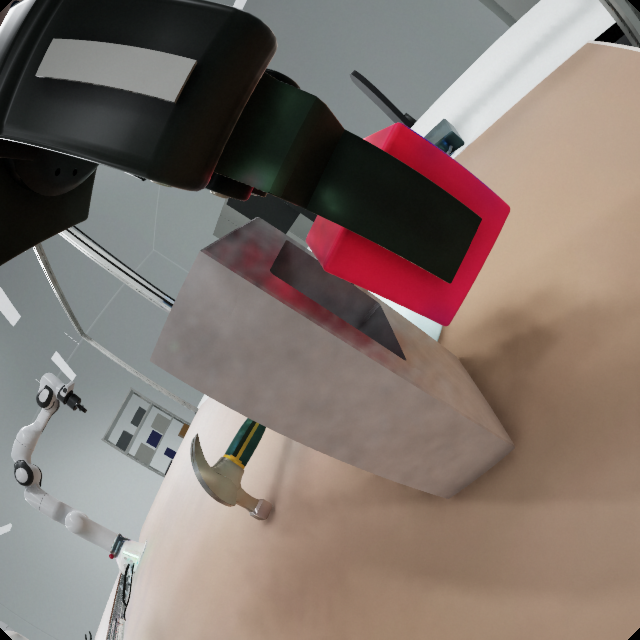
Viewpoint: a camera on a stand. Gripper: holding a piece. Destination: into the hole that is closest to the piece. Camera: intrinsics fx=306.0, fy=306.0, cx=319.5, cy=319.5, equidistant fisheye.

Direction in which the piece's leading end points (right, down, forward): [-0.43, 0.85, 0.31]
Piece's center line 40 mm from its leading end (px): (417, 188)

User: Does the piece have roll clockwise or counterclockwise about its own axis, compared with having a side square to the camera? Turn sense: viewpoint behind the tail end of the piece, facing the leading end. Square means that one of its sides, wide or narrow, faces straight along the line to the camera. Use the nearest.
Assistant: Counterclockwise
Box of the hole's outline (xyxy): [268, 239, 407, 362]
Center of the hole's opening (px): (338, 291)

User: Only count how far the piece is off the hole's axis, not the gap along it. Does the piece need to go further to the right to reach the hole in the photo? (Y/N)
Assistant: N

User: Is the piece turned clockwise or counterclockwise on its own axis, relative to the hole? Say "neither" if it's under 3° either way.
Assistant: Counterclockwise

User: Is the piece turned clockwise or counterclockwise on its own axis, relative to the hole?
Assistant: Counterclockwise

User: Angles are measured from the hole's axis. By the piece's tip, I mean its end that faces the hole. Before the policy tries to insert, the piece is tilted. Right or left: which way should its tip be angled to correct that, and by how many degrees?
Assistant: Left, 10 degrees

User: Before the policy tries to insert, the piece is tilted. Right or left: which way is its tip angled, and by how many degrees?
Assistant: Right, 10 degrees
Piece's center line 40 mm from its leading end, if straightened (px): (434, 198)

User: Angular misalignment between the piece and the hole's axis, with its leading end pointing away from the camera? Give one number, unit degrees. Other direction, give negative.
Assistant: -2
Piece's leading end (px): (370, 280)

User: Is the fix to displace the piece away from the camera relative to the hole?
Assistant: No

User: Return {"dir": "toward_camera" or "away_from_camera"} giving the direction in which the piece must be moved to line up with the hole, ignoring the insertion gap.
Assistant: {"dir": "toward_camera"}
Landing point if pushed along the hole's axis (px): (353, 301)
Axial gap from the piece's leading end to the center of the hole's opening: 10 mm
